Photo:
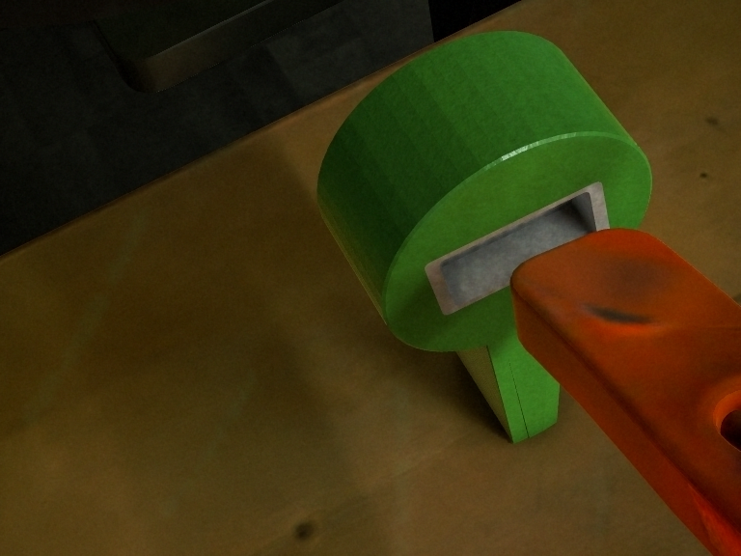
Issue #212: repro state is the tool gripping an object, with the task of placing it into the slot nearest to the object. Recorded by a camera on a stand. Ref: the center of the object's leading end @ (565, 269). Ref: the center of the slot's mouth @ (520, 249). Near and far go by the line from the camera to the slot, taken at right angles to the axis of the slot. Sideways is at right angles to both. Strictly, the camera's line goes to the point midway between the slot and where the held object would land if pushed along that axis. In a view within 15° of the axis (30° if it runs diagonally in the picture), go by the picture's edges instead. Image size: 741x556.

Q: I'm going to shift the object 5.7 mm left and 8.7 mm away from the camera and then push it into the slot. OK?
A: Not yet. Tilt the object's back end 8° left and 11° away from the camera, pivoting on its leading end. Roll it 10° counterclockwise, as seen from its back end. Then make that move, and guide it straight in.
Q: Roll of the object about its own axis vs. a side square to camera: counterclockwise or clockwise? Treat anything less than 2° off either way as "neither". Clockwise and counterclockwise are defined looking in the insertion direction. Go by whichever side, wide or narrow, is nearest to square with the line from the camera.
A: clockwise
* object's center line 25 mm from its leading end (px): (630, 332)
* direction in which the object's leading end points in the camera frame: [-0.46, -0.54, 0.71]
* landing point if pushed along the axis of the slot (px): (529, 219)
